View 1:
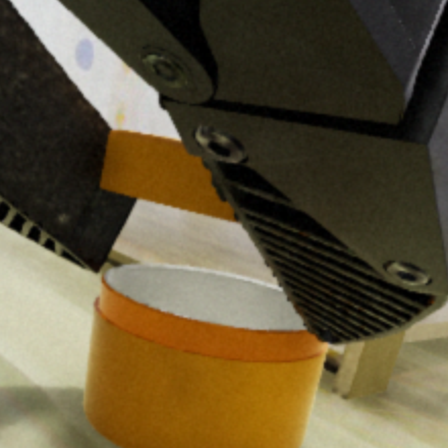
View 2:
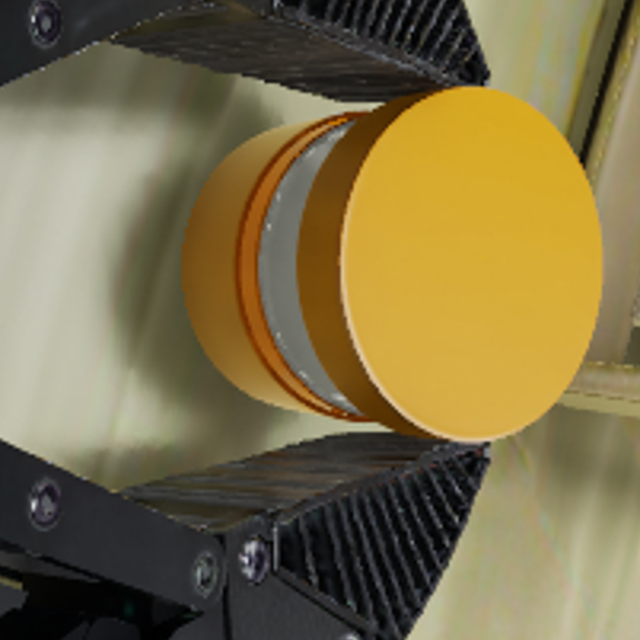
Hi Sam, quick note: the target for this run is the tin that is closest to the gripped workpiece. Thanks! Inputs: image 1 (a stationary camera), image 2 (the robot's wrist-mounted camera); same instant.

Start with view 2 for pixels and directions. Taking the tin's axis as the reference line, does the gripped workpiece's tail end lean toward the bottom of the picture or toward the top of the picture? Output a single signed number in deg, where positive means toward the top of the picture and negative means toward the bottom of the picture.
1
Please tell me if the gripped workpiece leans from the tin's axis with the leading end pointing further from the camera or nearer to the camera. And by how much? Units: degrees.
nearer, 6°
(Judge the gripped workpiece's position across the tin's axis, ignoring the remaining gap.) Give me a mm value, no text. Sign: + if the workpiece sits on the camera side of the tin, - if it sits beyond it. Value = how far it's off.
2
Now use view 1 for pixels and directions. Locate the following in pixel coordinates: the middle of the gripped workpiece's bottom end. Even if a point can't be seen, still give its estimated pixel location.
(227, 217)
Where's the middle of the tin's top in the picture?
(219, 293)
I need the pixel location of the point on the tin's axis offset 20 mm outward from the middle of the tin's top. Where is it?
(236, 201)
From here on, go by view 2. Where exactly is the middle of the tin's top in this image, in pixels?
(391, 266)
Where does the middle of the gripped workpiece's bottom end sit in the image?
(436, 265)
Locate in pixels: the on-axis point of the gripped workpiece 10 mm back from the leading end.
(480, 264)
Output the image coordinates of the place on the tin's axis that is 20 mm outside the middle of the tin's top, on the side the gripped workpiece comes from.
(461, 266)
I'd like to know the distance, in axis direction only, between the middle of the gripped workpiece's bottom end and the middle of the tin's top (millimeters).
17 mm
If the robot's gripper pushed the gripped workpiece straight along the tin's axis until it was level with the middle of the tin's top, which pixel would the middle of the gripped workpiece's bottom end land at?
(381, 265)
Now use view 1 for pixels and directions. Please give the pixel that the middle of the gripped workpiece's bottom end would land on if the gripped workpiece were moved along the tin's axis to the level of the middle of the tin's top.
(213, 294)
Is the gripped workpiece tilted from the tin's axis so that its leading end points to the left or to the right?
left
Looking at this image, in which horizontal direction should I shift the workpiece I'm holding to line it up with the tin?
To the right.
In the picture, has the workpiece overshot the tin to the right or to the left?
It has overshot to the left.
